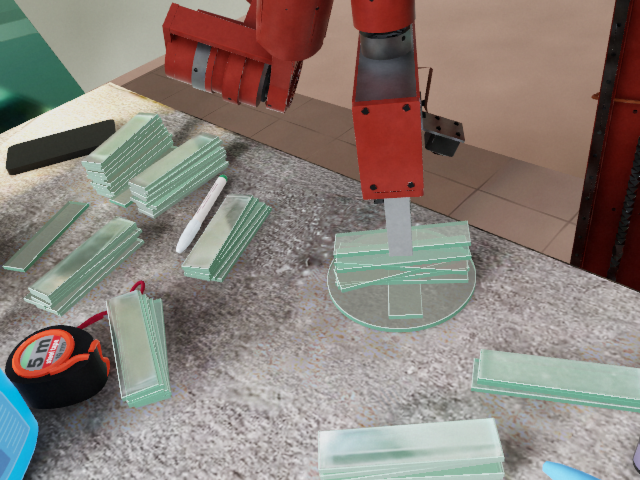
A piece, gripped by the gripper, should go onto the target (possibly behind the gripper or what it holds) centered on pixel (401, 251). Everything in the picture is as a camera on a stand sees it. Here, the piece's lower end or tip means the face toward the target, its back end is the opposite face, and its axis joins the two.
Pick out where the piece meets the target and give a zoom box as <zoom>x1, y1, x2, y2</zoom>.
<zoom>270, 80, 550, 360</zoom>
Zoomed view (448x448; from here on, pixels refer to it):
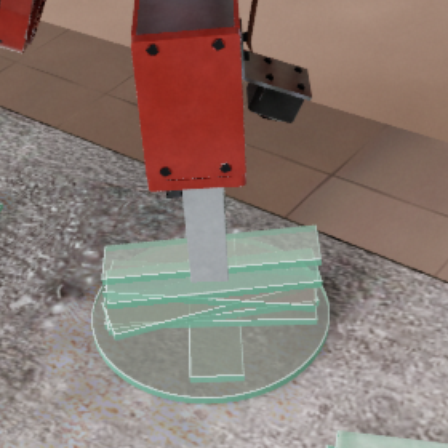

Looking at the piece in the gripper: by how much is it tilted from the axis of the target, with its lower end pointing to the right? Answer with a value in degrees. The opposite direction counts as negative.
+4

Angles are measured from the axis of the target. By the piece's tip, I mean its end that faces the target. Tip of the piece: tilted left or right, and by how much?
Right by 4°

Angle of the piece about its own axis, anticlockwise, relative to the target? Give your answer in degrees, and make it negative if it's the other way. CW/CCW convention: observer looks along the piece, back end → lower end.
-6

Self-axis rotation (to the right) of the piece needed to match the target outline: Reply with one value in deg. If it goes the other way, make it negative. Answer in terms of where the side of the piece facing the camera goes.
+6

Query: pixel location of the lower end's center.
[209, 257]

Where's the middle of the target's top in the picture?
[210, 275]

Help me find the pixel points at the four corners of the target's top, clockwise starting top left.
[104, 269], [312, 246], [322, 280], [106, 304]

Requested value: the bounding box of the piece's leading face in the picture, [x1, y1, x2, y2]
[102, 230, 321, 285]

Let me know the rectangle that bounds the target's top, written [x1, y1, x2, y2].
[104, 246, 322, 304]

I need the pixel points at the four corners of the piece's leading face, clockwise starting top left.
[106, 251], [316, 230], [321, 265], [102, 285]

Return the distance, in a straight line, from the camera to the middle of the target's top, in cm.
57.7 cm

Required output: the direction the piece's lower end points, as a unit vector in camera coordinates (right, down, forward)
[0.20, 0.76, 0.62]

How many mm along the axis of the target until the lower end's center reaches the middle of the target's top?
13.0 mm

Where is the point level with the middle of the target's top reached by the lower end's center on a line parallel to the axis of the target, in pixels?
[210, 275]
